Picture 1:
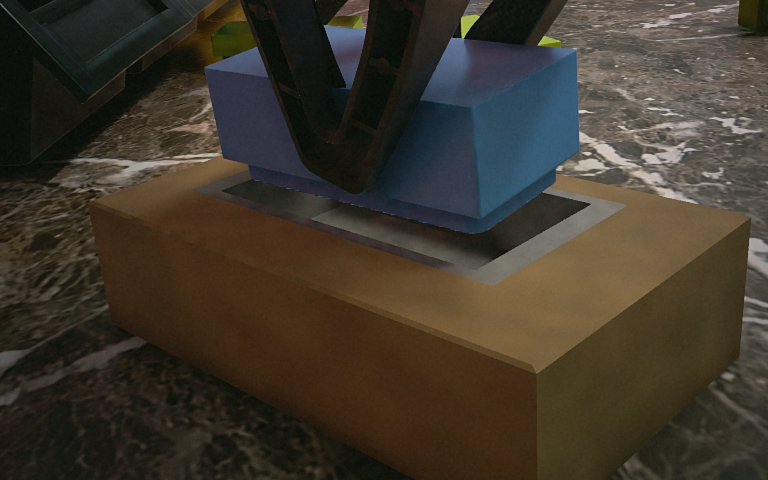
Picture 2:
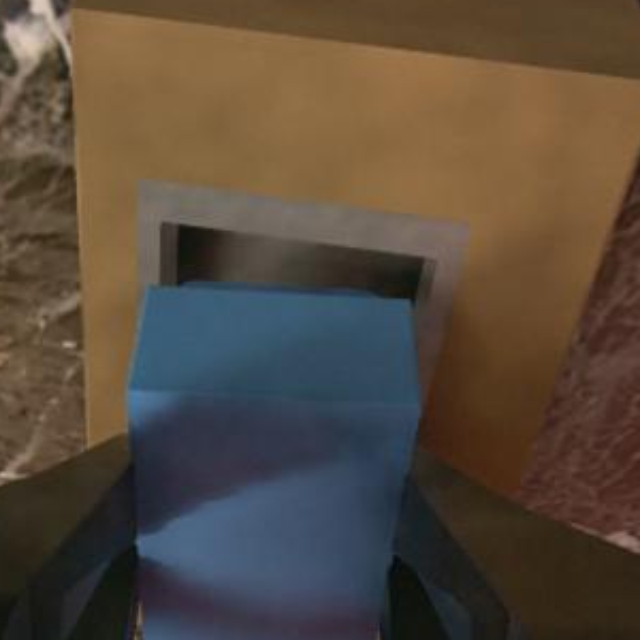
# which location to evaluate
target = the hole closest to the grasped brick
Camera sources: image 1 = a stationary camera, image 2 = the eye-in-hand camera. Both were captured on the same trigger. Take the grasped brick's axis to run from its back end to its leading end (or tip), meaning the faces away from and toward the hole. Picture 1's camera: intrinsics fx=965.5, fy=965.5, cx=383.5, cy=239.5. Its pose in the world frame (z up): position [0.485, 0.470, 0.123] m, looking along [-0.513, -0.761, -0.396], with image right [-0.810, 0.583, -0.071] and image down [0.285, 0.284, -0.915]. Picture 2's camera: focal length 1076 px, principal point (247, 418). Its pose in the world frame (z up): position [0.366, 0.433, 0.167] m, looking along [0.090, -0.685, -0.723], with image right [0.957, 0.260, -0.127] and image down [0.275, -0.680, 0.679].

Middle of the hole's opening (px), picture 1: (395, 197)
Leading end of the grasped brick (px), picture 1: (395, 178)
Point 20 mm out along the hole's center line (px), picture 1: (388, 96)
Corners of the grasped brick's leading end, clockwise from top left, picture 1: (243, 178), (332, 134), (563, 178), (479, 237)
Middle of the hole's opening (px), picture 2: (274, 432)
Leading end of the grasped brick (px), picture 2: (269, 450)
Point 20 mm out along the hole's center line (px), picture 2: (257, 537)
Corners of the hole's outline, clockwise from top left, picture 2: (160, 221), (438, 258), (359, 590), (153, 559)
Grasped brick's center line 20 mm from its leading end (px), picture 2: (263, 561)
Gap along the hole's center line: 3.7 mm
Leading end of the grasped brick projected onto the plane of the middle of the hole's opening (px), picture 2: (272, 432)
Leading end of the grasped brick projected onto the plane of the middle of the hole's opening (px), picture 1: (396, 196)
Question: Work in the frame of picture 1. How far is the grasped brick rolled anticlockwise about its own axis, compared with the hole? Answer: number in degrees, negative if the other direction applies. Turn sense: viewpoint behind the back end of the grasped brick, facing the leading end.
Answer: 2.6
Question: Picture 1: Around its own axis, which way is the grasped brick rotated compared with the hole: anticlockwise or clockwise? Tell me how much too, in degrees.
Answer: Anticlockwise, 2.6°
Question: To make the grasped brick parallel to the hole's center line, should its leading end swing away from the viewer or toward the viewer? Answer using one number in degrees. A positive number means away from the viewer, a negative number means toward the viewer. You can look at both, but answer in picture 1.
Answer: -3.0
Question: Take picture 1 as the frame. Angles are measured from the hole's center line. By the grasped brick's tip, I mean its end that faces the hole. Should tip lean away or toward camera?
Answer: toward
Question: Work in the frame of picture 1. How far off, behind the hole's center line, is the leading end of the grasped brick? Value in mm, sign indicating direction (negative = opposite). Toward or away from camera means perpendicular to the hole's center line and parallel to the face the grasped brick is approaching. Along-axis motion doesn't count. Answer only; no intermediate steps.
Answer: 0.2
